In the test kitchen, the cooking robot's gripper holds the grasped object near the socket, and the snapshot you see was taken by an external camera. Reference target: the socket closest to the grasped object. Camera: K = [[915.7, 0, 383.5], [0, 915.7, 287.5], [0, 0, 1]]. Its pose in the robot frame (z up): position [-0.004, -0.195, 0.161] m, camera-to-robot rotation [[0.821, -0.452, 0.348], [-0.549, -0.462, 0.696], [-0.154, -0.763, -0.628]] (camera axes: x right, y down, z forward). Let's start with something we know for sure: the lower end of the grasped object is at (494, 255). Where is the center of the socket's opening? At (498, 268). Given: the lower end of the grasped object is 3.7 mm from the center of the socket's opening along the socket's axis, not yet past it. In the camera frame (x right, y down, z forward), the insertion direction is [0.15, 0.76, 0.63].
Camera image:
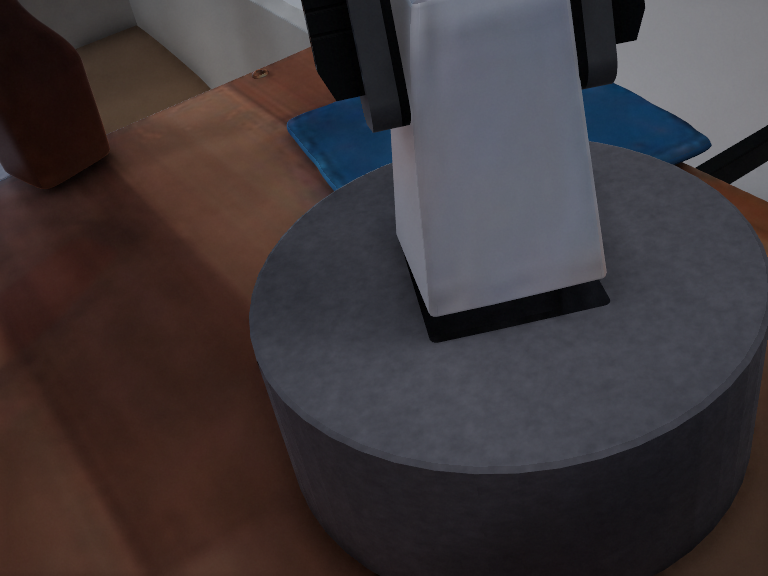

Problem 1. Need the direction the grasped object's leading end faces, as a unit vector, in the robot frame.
[-0.07, -0.10, -0.99]

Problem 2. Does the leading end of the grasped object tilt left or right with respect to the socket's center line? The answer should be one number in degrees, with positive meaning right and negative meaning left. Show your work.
Leading end at (494, 255)
30 mm back along its center line: (480, 116)
If it were straight, that would be at (481, 125)
The difference has a component of 0.6 px left
At about 5.53 px/mm, that's 0.6 / 5.53 = 0.1 mm
Its back end leans asin(0.1 / 30) = 0° that way
Answer: 0

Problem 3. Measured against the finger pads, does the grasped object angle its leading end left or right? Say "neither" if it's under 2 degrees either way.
neither

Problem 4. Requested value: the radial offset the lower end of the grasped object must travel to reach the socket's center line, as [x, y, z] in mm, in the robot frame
[0.5, 0.0, 0.0]

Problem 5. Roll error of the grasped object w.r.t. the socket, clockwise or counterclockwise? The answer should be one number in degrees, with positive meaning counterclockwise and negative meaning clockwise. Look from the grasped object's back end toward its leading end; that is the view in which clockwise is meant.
2

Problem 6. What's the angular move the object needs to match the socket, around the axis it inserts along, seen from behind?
2 degrees clockwise

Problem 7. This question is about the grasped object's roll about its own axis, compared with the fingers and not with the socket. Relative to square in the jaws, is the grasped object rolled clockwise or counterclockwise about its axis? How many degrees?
2 degrees counterclockwise

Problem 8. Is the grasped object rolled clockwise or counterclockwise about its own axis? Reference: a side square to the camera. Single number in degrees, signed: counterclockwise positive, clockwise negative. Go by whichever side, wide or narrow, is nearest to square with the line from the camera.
13

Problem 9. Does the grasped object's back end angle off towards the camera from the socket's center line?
no
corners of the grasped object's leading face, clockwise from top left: (395, 234), (548, 200), (609, 279), (430, 320)
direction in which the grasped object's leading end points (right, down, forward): [0.15, 0.83, 0.53]
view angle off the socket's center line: 51 degrees
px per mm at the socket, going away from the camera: 3.1
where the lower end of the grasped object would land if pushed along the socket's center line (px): (496, 269)
